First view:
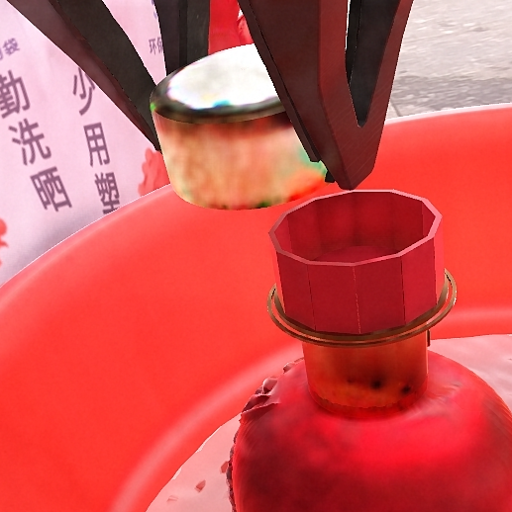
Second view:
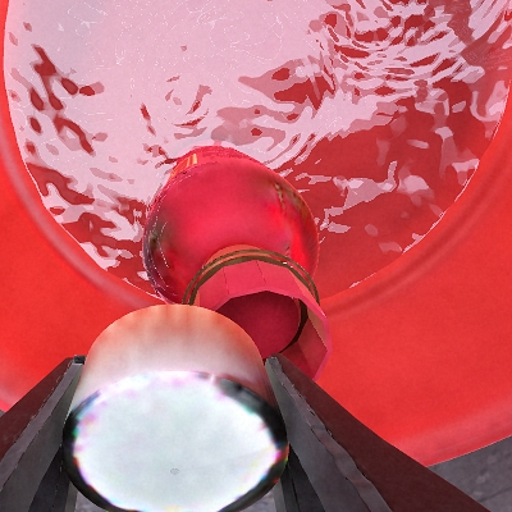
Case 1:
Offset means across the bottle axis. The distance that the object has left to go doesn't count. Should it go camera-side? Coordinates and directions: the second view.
No.
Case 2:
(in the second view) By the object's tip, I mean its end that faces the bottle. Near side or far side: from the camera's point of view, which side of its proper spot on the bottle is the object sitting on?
Near side
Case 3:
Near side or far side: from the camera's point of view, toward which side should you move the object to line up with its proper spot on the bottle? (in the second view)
Far side
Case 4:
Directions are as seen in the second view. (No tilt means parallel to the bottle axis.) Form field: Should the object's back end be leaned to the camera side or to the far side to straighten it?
The back end should be leaned 4.5° to the camera side.
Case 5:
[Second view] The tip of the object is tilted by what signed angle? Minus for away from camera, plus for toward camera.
+4.5°
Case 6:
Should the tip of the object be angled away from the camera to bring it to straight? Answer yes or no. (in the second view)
yes
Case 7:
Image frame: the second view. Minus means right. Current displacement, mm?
24.5 mm
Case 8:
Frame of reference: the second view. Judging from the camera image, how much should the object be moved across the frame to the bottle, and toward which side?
24.5 mm toward the right
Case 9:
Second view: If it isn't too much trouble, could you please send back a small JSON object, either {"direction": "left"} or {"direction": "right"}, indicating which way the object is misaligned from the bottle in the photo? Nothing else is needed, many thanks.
{"direction": "left"}
